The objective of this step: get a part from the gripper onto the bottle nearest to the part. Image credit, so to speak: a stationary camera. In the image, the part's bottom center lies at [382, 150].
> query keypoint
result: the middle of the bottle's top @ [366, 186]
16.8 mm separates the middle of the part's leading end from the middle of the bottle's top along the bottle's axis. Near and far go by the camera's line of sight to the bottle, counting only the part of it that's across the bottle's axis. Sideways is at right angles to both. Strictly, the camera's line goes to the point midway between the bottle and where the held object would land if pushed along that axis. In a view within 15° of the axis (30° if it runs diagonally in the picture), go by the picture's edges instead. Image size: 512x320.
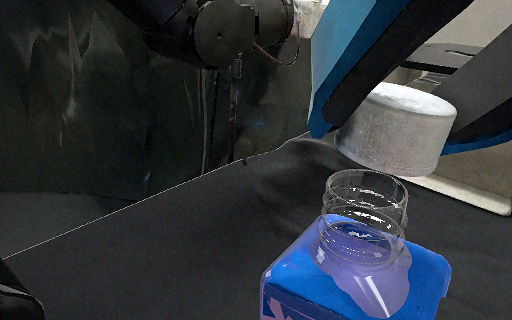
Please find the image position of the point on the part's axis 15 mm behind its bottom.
[395, 116]
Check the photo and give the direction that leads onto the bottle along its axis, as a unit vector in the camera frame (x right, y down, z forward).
[-0.01, 0.89, 0.46]
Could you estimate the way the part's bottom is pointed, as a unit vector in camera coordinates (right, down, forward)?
[-0.14, 0.87, 0.48]
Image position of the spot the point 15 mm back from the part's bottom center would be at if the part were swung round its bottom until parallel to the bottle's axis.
[389, 116]
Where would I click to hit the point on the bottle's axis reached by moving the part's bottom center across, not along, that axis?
[373, 151]
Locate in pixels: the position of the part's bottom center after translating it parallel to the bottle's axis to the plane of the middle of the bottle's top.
[375, 185]
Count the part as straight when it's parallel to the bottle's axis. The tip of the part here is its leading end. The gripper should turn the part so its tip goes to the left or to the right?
So the tip goes to the right.
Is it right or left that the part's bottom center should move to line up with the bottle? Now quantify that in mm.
left, 3.7 mm
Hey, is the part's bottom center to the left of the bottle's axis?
no
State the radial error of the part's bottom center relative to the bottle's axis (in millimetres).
4.2 mm
